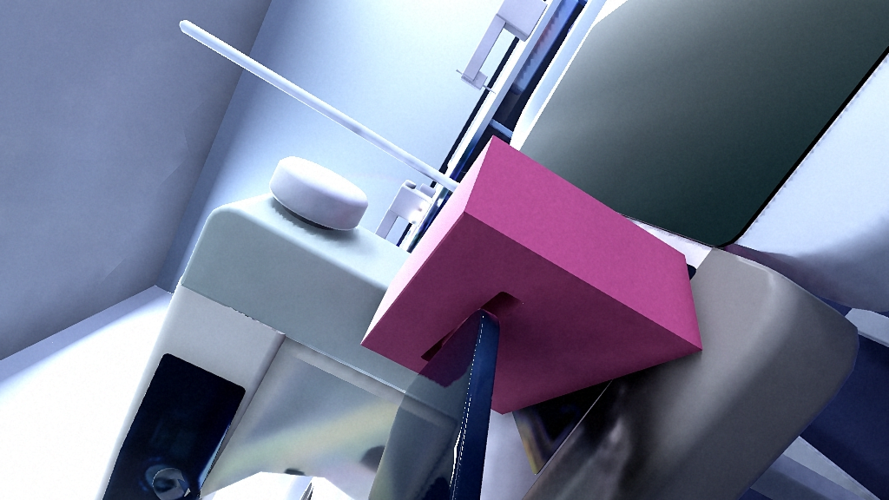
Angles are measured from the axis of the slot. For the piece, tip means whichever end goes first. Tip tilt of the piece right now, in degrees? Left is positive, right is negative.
+3°
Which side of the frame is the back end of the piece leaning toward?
Right
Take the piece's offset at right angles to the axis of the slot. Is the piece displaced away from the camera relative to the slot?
Yes
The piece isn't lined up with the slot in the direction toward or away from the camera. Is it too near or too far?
Too far
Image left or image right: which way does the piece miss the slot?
Image left
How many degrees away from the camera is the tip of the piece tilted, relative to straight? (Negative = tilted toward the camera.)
12°
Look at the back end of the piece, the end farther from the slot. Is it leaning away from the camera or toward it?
Toward it
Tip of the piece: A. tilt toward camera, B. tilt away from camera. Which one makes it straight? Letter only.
A
